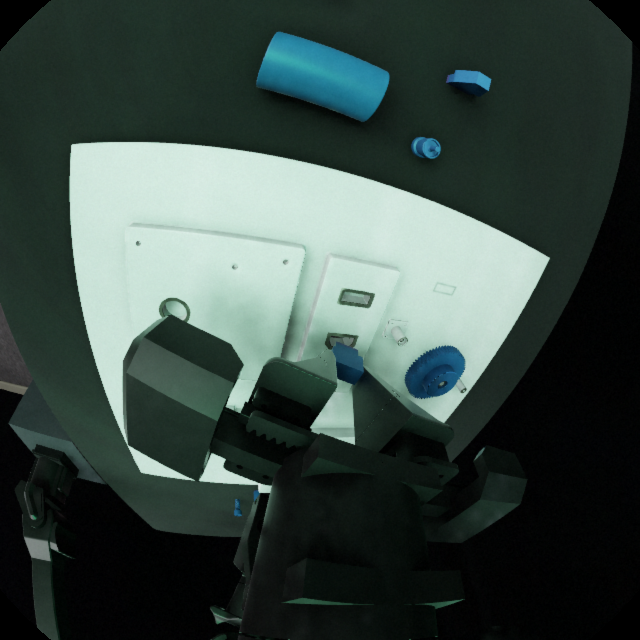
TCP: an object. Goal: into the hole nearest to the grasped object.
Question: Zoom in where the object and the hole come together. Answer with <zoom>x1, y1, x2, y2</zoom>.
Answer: <zoom>300, 310, 400, 410</zoom>
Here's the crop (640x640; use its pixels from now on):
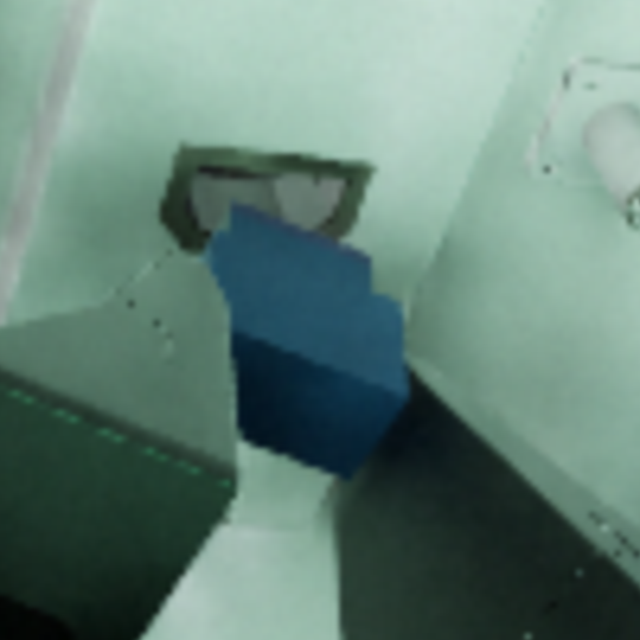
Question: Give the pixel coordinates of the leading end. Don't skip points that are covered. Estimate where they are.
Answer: [287, 255]
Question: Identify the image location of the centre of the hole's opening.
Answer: [260, 206]
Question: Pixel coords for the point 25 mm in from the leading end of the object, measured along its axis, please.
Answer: [283, 393]
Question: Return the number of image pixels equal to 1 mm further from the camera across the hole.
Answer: 6.6
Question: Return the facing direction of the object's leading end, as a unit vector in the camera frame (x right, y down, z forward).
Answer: [0.09, -0.44, 0.89]
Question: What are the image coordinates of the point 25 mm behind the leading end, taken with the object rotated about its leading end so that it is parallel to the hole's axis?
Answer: [345, 420]
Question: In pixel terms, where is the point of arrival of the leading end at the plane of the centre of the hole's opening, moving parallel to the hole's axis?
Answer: [262, 186]
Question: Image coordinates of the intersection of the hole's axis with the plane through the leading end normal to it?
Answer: [284, 276]
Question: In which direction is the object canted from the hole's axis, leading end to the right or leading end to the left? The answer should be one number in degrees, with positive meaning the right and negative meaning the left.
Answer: +11
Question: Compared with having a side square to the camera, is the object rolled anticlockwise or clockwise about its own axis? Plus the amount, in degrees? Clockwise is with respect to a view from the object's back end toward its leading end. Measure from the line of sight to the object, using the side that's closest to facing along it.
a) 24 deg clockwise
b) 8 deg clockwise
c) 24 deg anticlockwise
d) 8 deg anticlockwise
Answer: a
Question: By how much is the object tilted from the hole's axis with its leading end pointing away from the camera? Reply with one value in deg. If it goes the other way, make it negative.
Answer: +13
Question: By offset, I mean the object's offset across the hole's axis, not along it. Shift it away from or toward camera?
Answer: Away
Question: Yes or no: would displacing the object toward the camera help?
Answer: No
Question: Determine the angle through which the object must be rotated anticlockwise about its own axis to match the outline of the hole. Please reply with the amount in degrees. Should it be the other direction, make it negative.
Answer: +6
